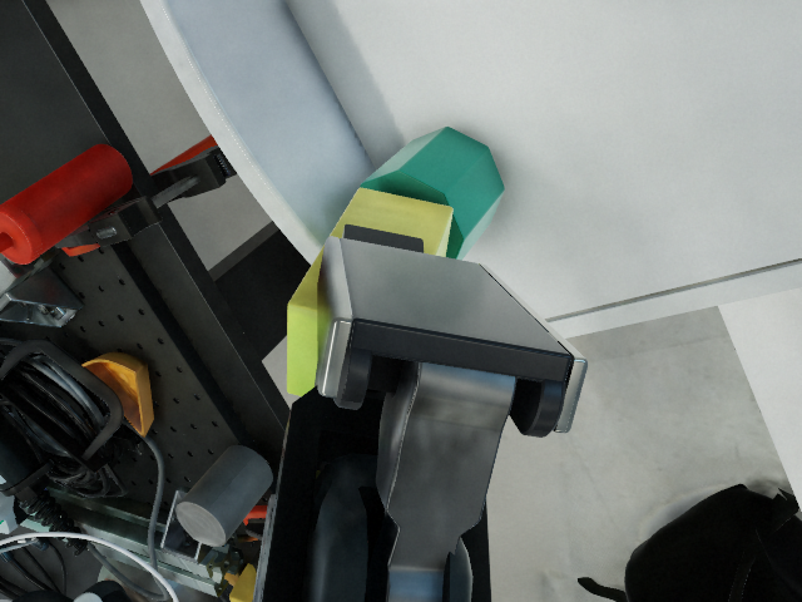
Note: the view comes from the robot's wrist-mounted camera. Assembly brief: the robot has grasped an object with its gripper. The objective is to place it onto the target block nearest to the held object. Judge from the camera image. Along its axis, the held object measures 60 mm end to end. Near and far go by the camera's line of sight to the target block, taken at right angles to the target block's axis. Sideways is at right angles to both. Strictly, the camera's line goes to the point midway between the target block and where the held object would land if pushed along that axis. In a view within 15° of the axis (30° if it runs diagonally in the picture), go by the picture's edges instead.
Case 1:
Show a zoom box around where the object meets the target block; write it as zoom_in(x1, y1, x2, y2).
zoom_in(330, 130, 560, 360)
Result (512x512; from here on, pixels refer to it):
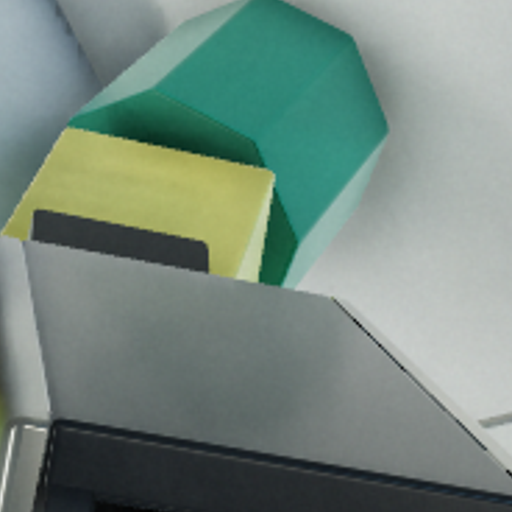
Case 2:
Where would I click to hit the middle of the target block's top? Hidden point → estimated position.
[169, 225]
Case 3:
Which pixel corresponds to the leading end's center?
[158, 240]
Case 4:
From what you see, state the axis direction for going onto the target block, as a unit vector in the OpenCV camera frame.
[0.42, -0.51, 0.75]
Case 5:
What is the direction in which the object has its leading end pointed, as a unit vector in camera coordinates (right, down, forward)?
[0.24, -0.57, 0.78]
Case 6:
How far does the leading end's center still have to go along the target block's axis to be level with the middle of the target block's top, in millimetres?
4 mm
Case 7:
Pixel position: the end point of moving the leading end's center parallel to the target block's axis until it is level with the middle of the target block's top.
[172, 226]
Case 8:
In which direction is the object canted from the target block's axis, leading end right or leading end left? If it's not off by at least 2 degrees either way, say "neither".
Left
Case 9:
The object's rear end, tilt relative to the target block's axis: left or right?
Right
